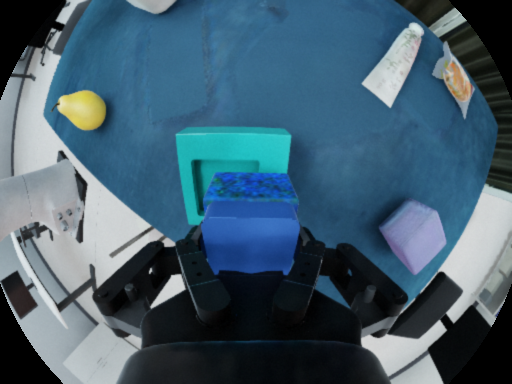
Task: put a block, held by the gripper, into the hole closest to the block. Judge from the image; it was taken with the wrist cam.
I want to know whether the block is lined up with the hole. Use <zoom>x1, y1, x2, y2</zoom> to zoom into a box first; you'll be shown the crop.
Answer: <zoom>150, 80, 350, 280</zoom>
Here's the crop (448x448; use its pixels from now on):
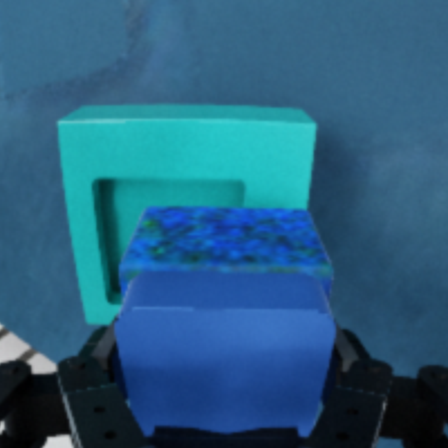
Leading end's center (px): (225, 279)
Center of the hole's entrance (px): (169, 247)
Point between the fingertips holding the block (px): (224, 341)
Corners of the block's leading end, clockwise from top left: (142, 205), (311, 208), (294, 339), (154, 337)
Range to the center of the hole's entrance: 18.7 cm
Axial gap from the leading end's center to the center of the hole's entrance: 17.4 mm
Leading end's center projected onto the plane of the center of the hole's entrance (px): (224, 258)
